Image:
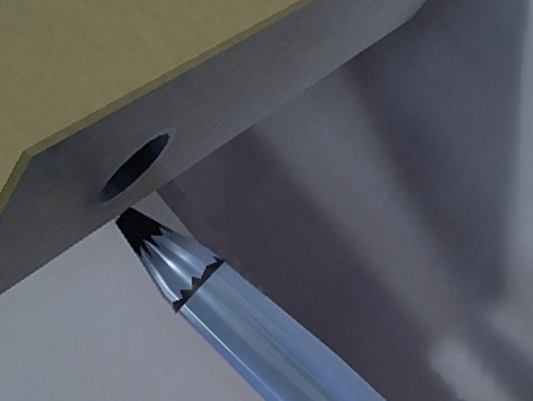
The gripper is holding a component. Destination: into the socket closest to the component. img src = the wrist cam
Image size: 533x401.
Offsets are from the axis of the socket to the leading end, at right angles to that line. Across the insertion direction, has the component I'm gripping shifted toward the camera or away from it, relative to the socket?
It has shifted away from the camera.
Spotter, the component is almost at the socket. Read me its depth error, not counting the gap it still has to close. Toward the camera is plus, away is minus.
-2 mm
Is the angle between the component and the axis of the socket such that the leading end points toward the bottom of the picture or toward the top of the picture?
down
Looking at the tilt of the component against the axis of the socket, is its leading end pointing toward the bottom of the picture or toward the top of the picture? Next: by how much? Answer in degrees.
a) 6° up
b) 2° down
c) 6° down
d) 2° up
b
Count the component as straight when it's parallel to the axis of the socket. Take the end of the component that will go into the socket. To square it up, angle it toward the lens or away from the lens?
Away from the lens
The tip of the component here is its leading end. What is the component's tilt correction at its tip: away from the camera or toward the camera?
The tip needs 4° away from the camera.
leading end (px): x=122, y=214
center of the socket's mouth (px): x=134, y=168
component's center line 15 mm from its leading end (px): x=235, y=318
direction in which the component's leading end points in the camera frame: [-0.72, -0.68, -0.12]
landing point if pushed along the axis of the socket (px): x=108, y=200
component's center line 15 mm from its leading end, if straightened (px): x=231, y=322
